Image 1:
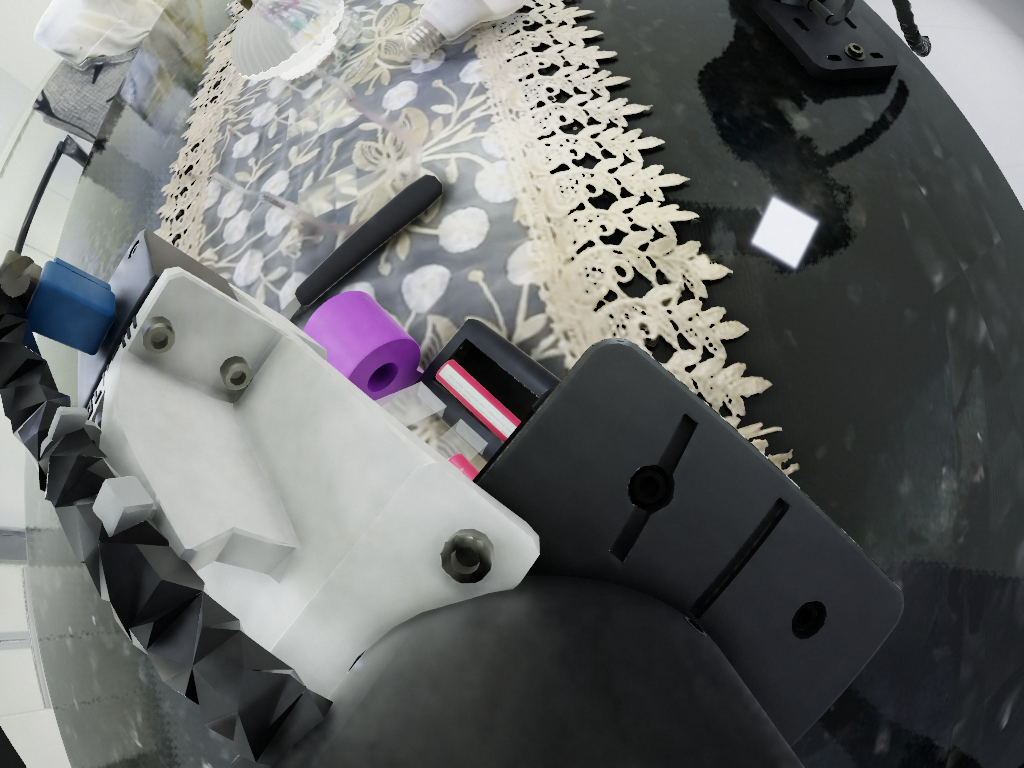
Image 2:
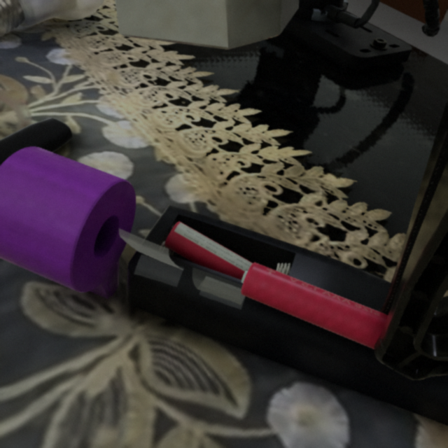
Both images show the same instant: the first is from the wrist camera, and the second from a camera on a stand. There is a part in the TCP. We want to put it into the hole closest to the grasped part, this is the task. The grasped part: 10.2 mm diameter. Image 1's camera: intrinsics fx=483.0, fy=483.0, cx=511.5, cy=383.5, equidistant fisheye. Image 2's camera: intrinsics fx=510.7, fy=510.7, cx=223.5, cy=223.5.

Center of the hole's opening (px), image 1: (382, 377)
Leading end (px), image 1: (448, 460)
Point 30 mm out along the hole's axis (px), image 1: (429, 428)
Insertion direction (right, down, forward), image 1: [-0.69, -0.64, 0.34]
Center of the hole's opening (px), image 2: (106, 237)
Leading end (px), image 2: (243, 276)
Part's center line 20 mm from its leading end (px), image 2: (307, 302)
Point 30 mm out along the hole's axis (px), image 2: (190, 270)
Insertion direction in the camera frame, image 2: [-0.92, -0.35, 0.19]
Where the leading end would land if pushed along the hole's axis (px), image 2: (104, 221)
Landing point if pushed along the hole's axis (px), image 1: (370, 375)

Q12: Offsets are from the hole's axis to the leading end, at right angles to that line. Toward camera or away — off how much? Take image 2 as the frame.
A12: 6.6 mm toward the camera.

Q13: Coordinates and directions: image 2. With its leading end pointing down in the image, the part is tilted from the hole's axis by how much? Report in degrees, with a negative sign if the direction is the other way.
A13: 0

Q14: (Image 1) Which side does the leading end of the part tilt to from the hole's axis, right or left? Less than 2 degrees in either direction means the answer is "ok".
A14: ok
